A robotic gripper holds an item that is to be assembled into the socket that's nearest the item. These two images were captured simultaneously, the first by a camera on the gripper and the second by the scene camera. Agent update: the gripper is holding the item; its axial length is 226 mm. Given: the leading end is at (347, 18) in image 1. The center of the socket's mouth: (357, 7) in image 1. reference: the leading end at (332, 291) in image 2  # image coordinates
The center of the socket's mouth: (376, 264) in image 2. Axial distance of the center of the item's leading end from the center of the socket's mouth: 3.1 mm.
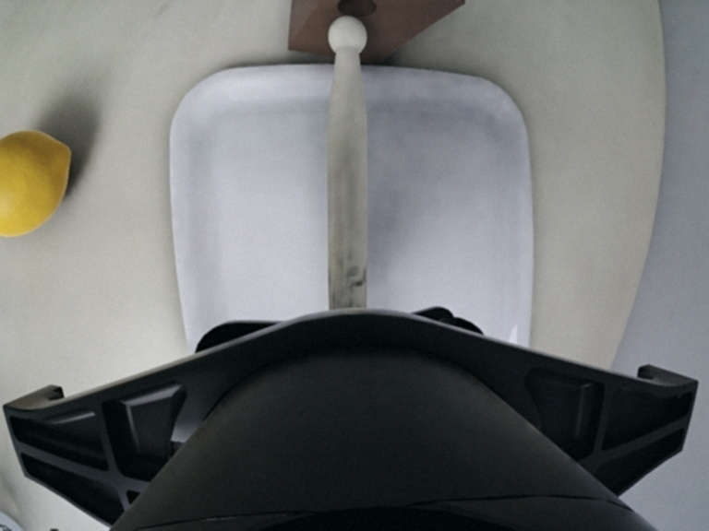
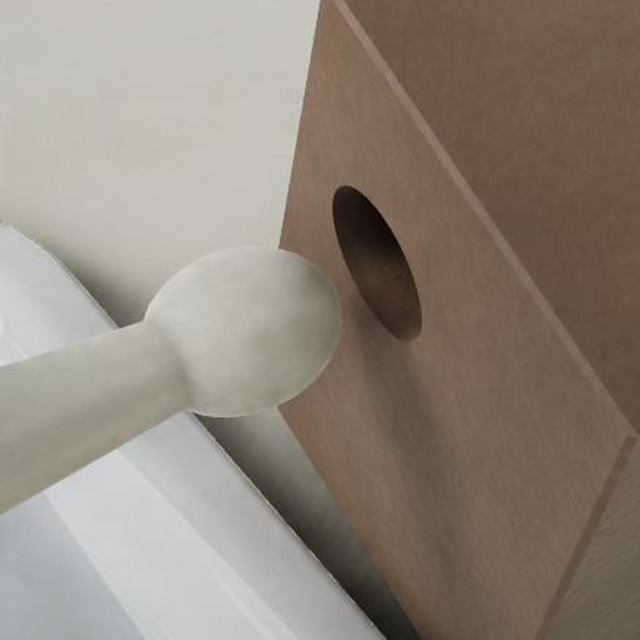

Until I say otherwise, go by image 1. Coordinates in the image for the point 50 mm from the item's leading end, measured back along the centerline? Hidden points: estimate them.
(347, 129)

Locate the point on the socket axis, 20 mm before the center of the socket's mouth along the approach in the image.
(356, 47)

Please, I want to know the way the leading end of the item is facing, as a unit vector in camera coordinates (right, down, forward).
[0.00, -0.99, -0.12]

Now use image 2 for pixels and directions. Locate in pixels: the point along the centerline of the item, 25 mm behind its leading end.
(81, 402)

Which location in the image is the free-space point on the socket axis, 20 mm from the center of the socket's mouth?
(176, 350)

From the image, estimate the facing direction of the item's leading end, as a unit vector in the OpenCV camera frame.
[0.76, -0.38, 0.53]

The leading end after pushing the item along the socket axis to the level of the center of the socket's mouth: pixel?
(361, 278)

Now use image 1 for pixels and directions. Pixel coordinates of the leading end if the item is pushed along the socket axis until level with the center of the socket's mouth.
(347, 12)

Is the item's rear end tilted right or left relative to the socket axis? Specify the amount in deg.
Right, 1 degree

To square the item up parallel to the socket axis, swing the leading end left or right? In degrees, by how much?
Right, 1 degree

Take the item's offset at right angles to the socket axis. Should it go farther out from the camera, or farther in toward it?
Farther in toward the camera, 4.1 mm.

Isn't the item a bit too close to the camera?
No

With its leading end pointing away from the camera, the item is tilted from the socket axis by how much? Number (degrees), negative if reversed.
0
